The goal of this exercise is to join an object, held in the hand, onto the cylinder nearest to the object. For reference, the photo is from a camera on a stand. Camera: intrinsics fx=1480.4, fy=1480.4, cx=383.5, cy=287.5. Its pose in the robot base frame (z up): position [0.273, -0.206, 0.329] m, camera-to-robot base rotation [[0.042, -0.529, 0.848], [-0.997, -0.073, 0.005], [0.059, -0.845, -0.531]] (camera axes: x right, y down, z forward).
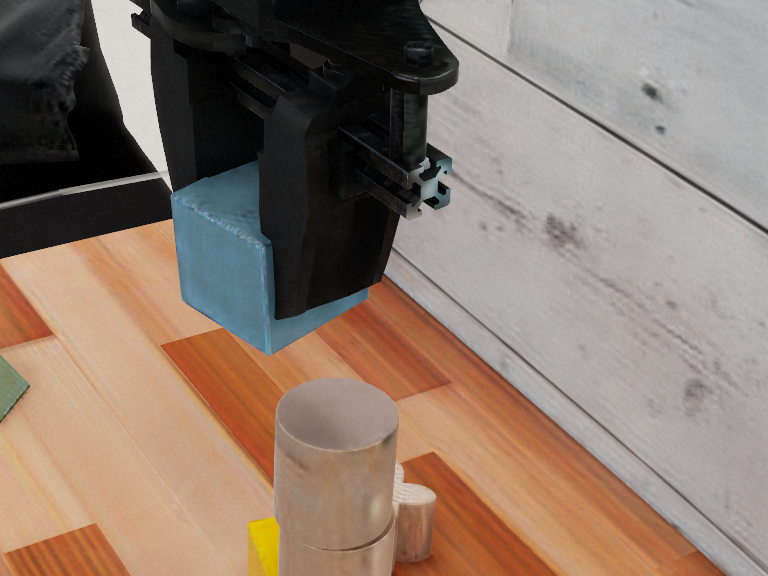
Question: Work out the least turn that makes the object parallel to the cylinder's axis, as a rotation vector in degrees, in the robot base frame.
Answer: [3, 4, 0]

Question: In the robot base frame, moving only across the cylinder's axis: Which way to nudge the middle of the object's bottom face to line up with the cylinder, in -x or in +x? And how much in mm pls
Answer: +x, 5 mm

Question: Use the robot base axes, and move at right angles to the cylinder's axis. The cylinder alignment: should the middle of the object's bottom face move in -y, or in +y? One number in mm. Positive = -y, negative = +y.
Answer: 15

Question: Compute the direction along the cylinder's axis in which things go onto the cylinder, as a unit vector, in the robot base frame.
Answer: [0.00, 0.00, -1.00]

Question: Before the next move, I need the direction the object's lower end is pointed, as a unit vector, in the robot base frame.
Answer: [0.06, -0.06, -1.00]

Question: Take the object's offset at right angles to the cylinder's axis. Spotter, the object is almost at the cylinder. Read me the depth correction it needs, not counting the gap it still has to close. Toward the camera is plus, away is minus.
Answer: -4 mm

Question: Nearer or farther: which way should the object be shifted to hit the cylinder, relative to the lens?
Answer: Farther

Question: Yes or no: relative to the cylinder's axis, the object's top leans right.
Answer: No

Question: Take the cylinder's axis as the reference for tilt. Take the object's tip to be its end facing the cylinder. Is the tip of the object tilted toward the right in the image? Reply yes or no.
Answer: yes

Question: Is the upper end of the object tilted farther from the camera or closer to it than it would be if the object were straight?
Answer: closer
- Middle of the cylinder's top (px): (337, 412)
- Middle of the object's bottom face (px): (275, 300)
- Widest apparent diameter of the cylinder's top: 124 px
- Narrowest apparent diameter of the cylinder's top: 74 px
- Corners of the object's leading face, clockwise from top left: (180, 301), (282, 247), (370, 298), (267, 359)
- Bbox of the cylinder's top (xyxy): [275, 375, 398, 450]
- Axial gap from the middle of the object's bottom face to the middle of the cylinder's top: 33 mm
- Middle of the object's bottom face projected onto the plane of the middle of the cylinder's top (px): (272, 420)
